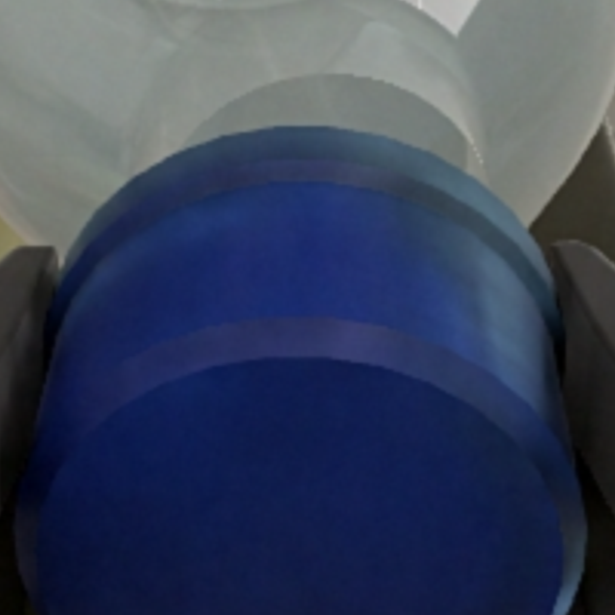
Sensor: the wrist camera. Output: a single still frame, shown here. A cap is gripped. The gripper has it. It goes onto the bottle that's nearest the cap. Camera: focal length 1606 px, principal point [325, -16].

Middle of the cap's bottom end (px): [305, 347]
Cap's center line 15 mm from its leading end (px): [301, 505]
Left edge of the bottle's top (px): [150, 266]
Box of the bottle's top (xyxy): [147, 73, 494, 384]
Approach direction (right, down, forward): [-0.09, -0.33, 0.94]
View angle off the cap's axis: 38 degrees
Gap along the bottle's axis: 11 mm
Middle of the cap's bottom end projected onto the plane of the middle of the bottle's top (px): [293, 268]

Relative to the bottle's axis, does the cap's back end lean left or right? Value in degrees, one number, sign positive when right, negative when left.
-7

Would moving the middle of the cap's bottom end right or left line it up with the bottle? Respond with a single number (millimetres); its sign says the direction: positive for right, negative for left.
3

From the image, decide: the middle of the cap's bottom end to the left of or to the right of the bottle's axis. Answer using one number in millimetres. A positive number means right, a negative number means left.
-3

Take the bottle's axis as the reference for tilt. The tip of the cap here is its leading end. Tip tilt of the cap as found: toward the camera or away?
As found, the tip is tilted 5° toward the camera.

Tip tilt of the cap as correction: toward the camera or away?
As correction, the tip should be tilted 5° away from the camera.

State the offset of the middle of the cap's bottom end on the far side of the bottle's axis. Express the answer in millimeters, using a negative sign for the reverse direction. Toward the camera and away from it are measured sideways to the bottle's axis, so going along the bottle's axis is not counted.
2

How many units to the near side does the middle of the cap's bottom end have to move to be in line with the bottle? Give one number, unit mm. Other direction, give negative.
2
